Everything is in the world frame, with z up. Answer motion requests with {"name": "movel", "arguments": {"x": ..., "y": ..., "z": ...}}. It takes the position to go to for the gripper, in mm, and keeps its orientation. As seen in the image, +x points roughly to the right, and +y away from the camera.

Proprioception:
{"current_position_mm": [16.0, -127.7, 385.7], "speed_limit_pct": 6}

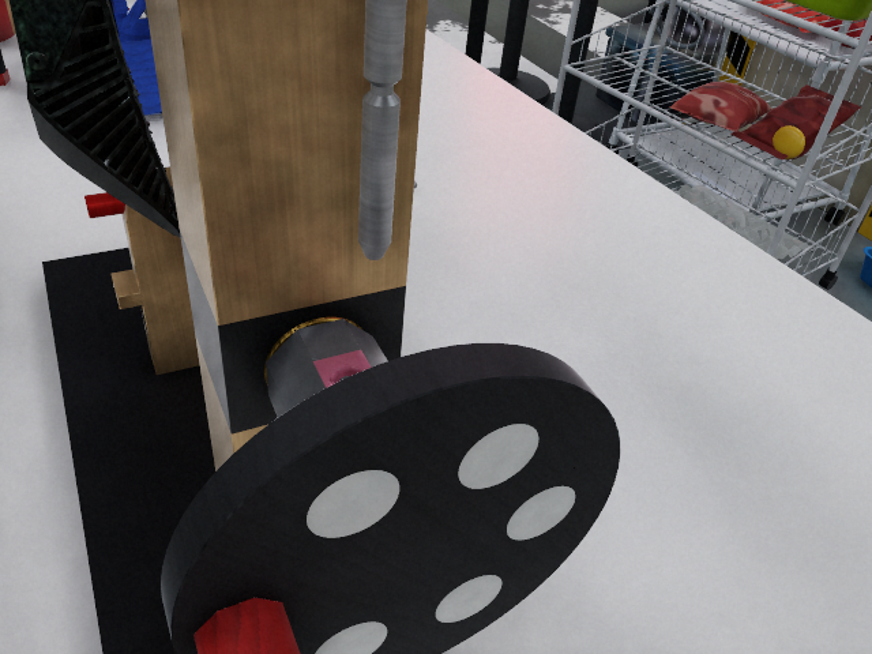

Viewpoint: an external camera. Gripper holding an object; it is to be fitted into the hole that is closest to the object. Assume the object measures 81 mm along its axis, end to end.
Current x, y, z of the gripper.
[16.0, -127.7, 385.7]
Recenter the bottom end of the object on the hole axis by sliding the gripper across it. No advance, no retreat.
{"name": "movel", "arguments": {"x": 12.2, "y": -128.1, "z": 385.7}}
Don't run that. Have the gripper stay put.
{"name": "movel", "arguments": {"x": 16.0, "y": -127.7, "z": 385.7}}
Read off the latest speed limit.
6%
